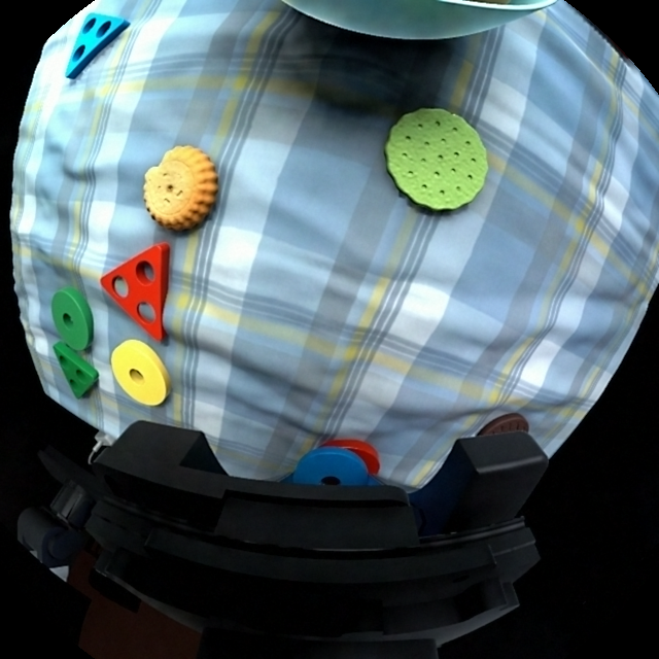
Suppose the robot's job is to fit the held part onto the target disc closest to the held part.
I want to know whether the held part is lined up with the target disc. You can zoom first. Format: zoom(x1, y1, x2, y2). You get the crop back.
zoom(220, 360, 410, 550)
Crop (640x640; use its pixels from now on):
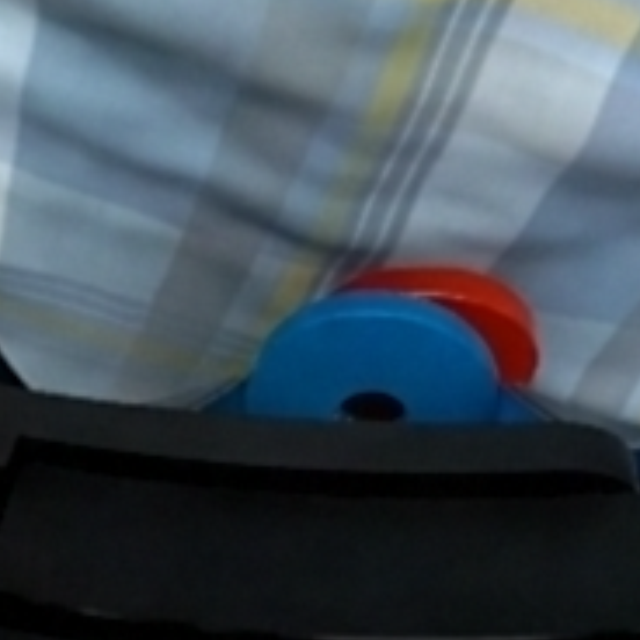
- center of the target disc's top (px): (423, 367)
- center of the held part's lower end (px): (373, 396)
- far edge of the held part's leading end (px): (372, 489)
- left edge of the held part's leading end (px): (247, 390)
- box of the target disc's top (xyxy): [305, 295, 539, 427]
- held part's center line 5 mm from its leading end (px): (372, 411)
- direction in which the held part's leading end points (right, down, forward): [0.03, -0.06, 1.00]
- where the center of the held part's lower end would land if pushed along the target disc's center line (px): (376, 343)
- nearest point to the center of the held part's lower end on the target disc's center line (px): (422, 419)

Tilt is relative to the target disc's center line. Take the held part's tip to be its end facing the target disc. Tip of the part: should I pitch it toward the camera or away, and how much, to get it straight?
Toward, 22°

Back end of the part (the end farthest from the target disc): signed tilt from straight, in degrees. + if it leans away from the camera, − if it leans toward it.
-22°

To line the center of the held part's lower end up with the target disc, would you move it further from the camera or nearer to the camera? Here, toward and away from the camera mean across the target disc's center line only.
further

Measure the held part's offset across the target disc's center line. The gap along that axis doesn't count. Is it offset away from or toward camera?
Toward
